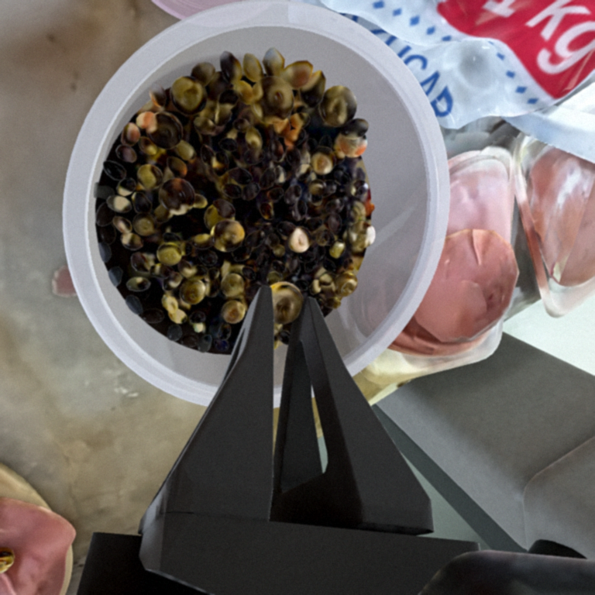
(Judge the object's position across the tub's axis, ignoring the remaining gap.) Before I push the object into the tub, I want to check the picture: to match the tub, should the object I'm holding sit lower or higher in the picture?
higher

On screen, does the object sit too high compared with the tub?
No

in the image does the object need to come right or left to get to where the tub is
right

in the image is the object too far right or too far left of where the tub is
too far left
